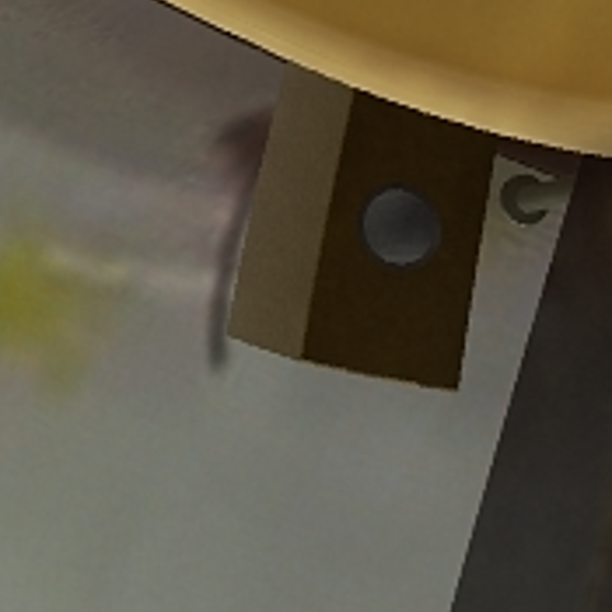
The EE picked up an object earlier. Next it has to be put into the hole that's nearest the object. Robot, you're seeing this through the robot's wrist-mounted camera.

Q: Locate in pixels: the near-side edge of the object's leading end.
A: [499, 204]

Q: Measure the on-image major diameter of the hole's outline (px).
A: 75

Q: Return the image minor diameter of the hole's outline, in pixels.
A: 68

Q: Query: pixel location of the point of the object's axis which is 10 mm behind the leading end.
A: [563, 191]

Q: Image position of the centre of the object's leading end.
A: [522, 200]

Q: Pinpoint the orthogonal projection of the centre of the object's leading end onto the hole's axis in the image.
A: [447, 219]

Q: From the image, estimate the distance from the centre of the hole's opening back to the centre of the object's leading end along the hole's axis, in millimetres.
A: 16

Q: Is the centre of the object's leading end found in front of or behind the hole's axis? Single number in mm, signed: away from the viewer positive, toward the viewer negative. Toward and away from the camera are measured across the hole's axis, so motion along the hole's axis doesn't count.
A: 10

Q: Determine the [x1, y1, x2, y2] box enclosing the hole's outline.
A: [363, 189, 434, 264]

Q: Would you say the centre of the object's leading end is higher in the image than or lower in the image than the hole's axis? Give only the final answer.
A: higher

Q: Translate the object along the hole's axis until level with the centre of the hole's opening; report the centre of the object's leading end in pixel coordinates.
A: [467, 210]

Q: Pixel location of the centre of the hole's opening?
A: [399, 226]

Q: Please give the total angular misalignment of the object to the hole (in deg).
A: 1
